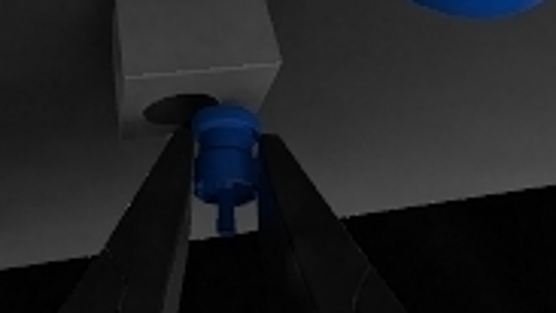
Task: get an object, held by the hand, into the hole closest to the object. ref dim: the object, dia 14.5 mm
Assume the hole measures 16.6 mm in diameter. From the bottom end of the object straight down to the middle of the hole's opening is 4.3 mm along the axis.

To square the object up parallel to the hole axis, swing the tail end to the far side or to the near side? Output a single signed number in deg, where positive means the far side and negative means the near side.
8
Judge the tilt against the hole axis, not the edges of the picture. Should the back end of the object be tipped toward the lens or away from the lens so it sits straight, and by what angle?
Away from the lens, 8°
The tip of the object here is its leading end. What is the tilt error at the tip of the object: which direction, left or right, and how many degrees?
Right, 11°
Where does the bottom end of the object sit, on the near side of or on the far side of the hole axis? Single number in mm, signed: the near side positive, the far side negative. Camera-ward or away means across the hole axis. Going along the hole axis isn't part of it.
0
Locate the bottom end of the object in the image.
x=226, y=121
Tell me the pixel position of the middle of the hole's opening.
x=181, y=109
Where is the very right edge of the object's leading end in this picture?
x=260, y=121
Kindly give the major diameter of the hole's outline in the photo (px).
77
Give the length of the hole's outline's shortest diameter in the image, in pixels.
29
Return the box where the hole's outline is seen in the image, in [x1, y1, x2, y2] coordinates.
[143, 93, 219, 124]
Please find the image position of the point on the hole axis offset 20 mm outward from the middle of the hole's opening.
x=196, y=208
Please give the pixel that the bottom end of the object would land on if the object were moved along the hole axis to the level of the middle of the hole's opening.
x=222, y=102
